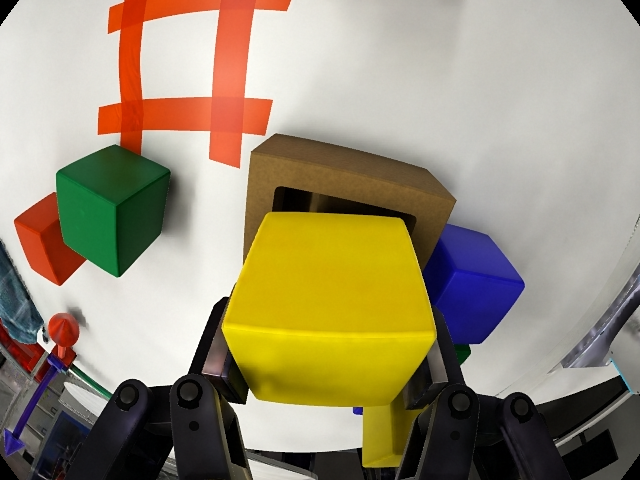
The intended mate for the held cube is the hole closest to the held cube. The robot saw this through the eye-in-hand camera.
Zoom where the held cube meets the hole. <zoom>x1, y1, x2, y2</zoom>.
<zoom>230, 120, 550, 440</zoom>
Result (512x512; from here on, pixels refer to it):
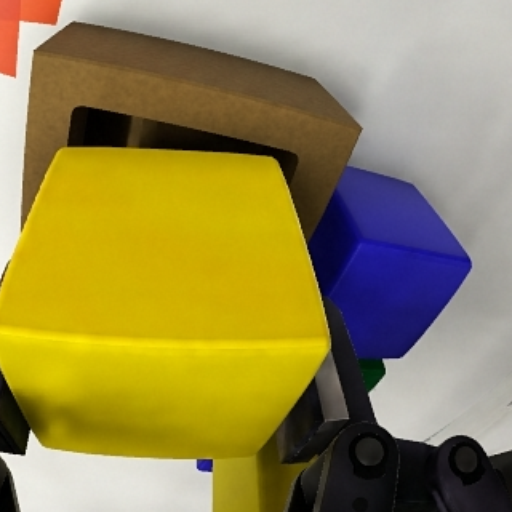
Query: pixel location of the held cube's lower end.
(163, 231)
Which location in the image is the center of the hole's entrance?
(165, 223)
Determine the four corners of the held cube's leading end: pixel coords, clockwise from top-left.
(56, 142), (280, 153), (242, 296), (73, 289)
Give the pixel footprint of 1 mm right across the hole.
3.9
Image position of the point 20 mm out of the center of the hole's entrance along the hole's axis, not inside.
(163, 277)
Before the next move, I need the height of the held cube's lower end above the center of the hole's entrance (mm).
3 mm
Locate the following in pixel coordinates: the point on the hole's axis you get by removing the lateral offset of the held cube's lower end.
(165, 229)
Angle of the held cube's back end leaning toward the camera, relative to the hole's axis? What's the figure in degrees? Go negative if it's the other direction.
-4.7
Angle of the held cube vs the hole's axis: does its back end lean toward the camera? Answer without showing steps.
no
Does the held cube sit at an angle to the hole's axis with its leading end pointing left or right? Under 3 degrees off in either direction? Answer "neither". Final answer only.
neither
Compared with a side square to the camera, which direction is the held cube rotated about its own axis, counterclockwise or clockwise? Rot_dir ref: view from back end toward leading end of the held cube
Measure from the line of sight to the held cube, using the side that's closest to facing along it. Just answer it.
clockwise
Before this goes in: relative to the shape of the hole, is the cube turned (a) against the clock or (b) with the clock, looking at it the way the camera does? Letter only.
a
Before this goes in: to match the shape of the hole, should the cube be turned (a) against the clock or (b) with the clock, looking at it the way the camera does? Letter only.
b
